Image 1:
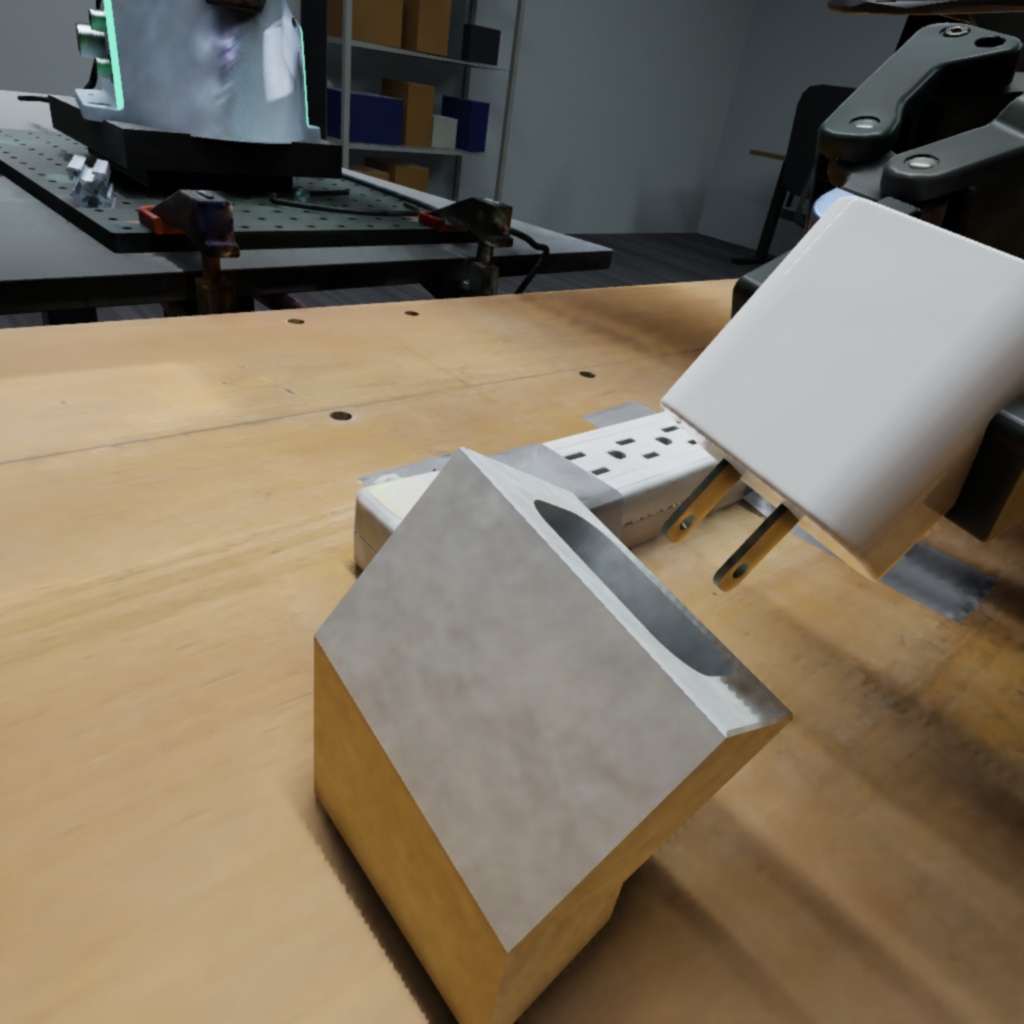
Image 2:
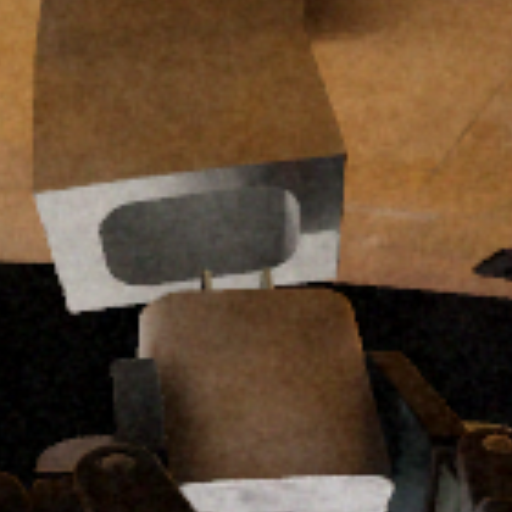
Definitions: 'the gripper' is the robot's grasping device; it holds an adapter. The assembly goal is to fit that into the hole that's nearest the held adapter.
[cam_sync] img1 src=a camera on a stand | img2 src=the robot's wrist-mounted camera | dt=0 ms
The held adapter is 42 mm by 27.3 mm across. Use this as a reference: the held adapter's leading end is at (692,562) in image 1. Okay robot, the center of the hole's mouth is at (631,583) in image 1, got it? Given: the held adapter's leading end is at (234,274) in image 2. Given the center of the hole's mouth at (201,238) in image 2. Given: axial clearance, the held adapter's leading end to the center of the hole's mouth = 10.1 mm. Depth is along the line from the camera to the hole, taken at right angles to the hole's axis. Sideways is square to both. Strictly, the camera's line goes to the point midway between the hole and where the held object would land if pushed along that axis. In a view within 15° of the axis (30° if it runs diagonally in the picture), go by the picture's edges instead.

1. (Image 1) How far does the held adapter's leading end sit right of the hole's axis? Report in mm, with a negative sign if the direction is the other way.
5.0
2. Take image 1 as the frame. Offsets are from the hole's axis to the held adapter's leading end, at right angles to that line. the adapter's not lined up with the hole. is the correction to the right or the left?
to the left
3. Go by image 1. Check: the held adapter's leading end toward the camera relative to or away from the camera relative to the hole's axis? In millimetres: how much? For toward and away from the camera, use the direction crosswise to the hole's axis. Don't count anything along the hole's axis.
toward, 3.2 mm
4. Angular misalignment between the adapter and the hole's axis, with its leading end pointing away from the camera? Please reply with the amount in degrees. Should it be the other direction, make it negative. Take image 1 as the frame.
-4
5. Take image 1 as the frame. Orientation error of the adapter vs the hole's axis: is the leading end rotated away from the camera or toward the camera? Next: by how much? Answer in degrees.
toward, 4°
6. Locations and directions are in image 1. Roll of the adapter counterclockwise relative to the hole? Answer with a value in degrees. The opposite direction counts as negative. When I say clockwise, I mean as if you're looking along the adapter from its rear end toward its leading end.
-8
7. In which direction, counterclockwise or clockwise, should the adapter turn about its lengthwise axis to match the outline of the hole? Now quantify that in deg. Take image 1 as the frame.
counterclockwise, 8°
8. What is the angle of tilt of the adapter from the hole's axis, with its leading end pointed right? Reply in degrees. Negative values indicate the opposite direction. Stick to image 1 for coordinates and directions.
-1
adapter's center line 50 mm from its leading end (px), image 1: (917,321)
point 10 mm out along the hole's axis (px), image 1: (670,541)
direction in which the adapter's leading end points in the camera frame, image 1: [-0.64, 0.75, 0.18]
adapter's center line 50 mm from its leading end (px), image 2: (266,480)
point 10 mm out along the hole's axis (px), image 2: (206,273)
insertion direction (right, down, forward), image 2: [-0.08, -0.85, 0.53]
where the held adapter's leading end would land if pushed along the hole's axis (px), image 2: (228,239)
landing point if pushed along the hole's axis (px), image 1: (651,606)
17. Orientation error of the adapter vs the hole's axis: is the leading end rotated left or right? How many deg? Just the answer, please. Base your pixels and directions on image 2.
0°
